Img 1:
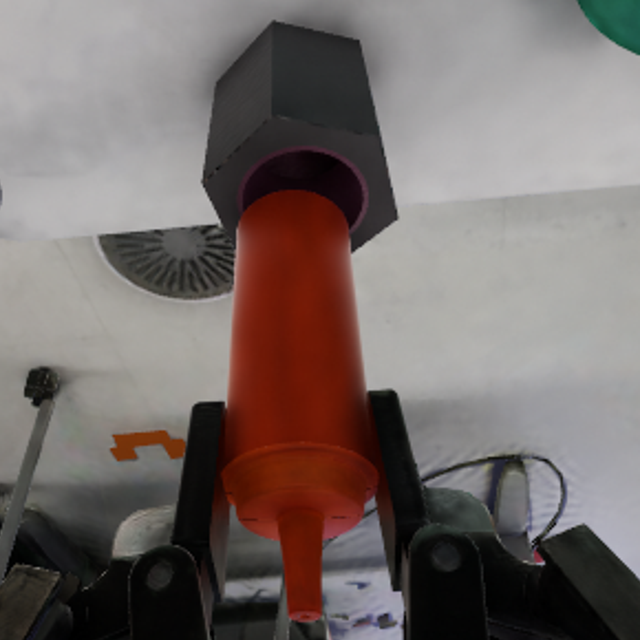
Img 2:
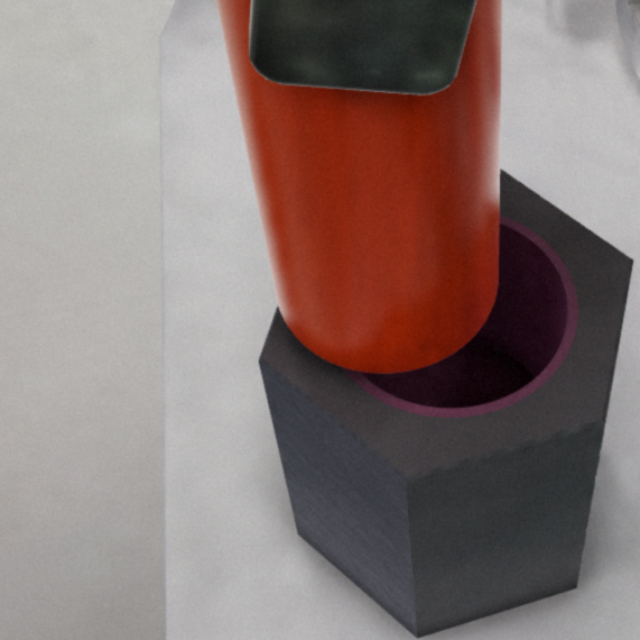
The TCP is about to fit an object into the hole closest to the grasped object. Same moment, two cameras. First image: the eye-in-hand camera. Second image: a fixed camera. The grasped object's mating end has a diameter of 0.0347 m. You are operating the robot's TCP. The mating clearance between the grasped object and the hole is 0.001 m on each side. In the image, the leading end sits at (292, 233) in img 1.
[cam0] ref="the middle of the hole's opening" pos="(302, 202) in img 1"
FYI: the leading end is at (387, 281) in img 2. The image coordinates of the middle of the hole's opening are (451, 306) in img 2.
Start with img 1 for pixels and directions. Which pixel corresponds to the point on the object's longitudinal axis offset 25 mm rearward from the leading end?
(294, 290)
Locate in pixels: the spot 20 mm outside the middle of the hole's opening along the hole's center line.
(304, 246)
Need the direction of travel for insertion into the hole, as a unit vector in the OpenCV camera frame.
[-0.01, -0.71, 0.71]
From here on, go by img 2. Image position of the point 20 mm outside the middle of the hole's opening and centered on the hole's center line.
(450, 229)
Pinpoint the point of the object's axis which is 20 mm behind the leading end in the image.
(380, 201)
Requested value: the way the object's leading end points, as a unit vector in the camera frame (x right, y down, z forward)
[-0.01, 0.56, 0.83]
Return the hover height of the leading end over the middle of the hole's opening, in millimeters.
2.7
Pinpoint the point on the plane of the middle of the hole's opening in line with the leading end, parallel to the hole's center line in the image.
(388, 291)
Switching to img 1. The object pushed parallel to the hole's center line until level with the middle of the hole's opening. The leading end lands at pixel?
(292, 227)
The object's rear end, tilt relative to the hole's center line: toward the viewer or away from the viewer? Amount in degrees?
1° away
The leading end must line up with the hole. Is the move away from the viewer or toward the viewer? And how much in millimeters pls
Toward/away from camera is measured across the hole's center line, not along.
9.8 mm toward
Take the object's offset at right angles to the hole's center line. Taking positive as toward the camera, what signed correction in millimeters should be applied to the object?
+9.8 mm
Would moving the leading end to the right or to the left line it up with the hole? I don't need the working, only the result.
Right
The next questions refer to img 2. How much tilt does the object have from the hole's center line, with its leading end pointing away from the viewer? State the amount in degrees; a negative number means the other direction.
0
